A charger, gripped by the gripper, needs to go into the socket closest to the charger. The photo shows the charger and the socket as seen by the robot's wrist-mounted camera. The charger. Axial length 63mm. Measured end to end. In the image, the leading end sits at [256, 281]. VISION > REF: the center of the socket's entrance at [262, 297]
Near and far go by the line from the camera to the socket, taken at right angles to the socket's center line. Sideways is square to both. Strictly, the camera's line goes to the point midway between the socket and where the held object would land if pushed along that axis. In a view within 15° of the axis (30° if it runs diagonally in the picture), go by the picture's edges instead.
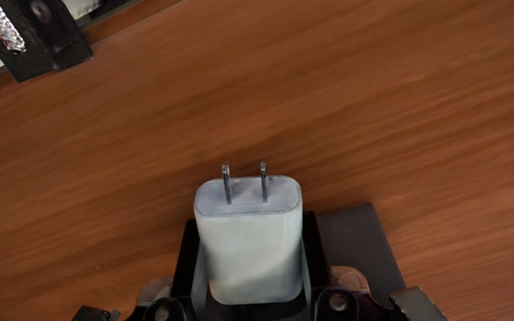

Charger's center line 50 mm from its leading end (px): [246, 188]
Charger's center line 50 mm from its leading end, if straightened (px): [211, 195]
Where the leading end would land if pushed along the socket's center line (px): [262, 291]

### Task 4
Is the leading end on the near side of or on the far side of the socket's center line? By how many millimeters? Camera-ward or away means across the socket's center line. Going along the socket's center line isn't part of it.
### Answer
Far side, 2.7 mm

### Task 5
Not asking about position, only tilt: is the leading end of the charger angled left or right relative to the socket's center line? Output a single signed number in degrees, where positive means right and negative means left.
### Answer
-14

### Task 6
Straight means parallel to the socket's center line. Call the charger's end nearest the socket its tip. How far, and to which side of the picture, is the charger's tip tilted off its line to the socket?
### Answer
14° to the left
